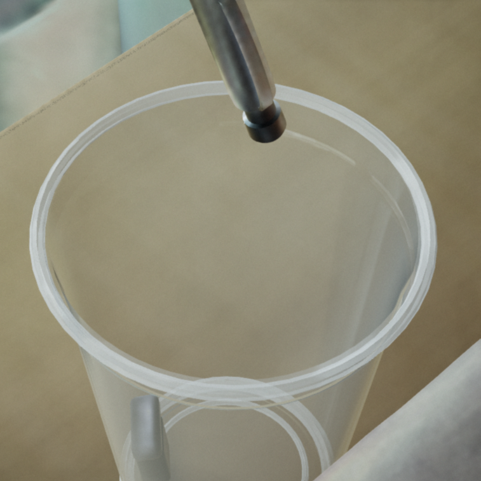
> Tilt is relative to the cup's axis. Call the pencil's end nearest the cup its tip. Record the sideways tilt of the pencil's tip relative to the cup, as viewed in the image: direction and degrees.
Right, 16°

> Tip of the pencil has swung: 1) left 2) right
2

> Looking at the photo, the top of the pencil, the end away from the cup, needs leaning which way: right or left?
right

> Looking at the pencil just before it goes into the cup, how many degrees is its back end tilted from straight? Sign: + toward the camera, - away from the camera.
+4°

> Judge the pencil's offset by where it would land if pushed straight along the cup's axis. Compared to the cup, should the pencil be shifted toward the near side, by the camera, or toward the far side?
Toward the near side, 1 mm.

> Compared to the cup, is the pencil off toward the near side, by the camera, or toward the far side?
Toward the far side, 1 mm.

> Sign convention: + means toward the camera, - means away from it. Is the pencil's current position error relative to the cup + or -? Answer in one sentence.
The error is -.

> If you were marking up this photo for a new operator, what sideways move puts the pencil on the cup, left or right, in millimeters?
Left, 7 mm

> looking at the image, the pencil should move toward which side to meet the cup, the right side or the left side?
the left side
